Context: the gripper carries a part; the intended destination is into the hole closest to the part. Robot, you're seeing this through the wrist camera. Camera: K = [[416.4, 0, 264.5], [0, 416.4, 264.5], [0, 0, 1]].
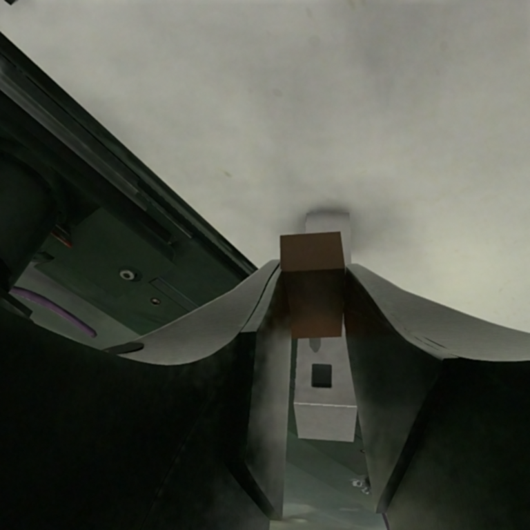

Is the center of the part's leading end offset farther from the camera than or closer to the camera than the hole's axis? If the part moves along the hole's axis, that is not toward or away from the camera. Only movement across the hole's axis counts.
Closer
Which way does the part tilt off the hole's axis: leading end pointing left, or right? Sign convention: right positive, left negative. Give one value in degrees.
0
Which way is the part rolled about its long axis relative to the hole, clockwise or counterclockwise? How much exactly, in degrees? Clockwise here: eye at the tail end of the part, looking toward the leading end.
5° counterclockwise
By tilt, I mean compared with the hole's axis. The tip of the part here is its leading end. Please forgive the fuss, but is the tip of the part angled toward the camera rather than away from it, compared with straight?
No
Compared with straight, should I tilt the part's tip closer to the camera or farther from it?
Closer to the camera.
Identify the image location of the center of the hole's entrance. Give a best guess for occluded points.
(321, 375)
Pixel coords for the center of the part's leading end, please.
(315, 348)
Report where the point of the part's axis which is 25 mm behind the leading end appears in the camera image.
(313, 310)
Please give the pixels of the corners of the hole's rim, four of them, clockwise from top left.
(311, 363), (331, 364), (331, 388), (310, 387)
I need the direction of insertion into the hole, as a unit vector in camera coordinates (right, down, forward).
[0.11, 0.68, 0.73]
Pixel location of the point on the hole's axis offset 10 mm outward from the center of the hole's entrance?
(321, 363)
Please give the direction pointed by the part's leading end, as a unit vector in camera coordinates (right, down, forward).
[0.11, 0.64, 0.76]
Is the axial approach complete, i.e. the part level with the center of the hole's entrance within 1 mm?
No
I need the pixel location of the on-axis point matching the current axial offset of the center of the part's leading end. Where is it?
(320, 334)
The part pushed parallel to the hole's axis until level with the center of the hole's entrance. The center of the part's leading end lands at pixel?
(317, 388)
